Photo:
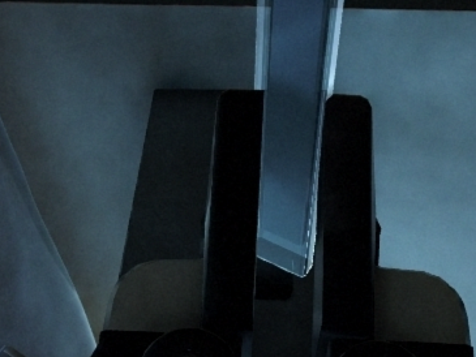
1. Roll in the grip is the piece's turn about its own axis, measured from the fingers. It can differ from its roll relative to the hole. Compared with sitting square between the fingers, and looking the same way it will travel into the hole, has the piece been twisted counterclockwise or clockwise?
clockwise

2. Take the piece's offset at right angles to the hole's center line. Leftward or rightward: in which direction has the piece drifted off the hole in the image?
Rightward

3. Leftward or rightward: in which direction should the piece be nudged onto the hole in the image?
Leftward

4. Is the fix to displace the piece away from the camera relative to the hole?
Yes

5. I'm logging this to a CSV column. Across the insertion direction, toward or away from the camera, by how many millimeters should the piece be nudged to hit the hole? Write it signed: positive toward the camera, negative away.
-1.0

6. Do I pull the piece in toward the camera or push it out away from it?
Push it out away from the camera, 1.0 mm.

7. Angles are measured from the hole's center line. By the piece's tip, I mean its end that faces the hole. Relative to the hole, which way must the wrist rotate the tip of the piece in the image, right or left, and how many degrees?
Right, 5 degrees

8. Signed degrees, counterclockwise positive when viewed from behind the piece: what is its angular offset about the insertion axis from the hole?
-25
